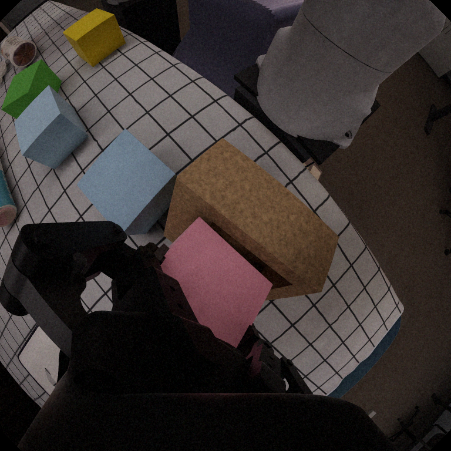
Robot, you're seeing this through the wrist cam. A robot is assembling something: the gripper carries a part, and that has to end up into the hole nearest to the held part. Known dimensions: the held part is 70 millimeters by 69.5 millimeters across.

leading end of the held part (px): (215, 262)
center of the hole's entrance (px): (233, 265)
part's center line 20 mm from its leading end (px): (201, 281)
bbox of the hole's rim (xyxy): [190, 220, 292, 293]
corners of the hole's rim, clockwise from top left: (210, 220), (292, 284), (248, 293), (190, 249)
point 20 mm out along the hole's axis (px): (220, 285)
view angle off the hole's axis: 68 degrees
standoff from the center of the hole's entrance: 5.8 mm
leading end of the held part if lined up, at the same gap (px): (230, 271)
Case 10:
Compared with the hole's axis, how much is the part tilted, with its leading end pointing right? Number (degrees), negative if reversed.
0
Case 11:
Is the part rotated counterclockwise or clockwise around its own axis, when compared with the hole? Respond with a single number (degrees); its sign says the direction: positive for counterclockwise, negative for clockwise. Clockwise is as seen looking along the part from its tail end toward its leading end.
-8
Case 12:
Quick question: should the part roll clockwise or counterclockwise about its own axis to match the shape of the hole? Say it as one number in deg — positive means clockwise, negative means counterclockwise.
-8
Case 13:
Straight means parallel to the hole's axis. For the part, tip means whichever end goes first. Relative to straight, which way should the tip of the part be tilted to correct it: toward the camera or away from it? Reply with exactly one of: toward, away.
toward
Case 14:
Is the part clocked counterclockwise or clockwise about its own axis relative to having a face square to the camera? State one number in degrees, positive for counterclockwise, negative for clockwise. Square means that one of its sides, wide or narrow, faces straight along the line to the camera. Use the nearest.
-15
